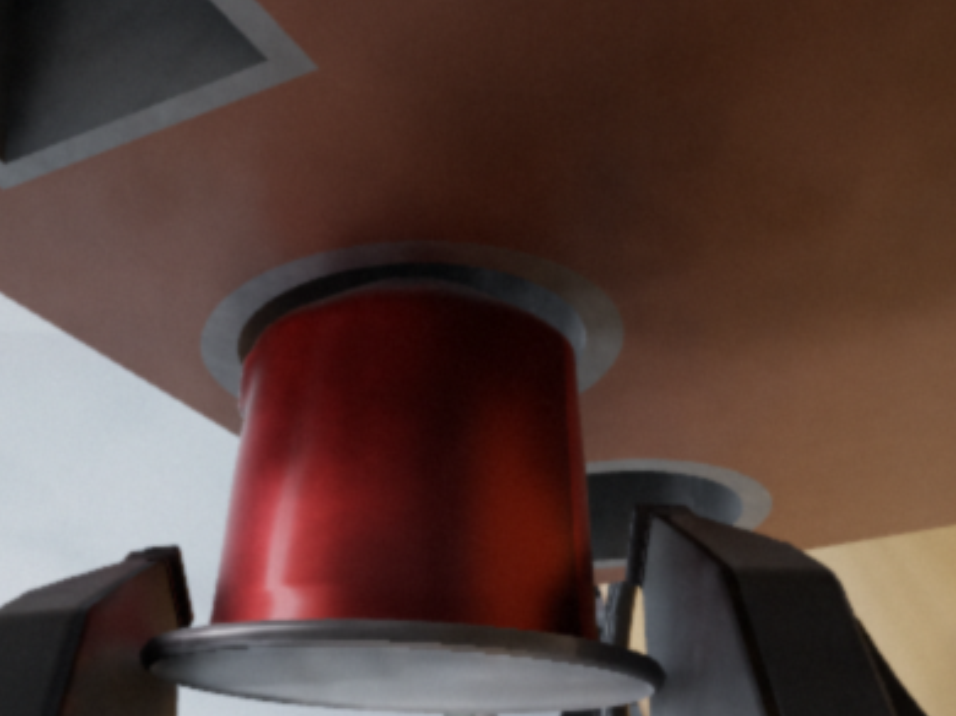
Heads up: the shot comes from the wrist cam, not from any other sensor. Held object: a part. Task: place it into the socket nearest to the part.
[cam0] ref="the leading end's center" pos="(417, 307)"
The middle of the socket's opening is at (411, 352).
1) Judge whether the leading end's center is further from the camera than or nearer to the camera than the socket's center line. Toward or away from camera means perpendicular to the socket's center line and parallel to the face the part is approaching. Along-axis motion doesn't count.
nearer

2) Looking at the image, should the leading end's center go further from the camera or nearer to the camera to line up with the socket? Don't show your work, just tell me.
further

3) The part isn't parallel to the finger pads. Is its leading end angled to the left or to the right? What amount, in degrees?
right, 4°

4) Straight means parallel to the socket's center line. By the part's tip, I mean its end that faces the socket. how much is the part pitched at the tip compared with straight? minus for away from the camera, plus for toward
+6°

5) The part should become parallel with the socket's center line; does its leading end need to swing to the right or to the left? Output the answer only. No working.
left

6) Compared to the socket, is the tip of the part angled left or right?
Right.
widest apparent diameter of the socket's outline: 348 px
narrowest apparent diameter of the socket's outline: 160 px
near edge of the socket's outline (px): (409, 262)
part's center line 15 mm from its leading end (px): (408, 505)
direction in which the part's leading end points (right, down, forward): [0.05, -0.99, 0.13]
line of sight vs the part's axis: 68°
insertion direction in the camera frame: [-0.01, -0.97, 0.24]
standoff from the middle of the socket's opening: 1.8 mm
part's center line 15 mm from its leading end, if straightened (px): (421, 499)
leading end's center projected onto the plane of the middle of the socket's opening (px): (416, 284)
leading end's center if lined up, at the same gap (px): (411, 373)
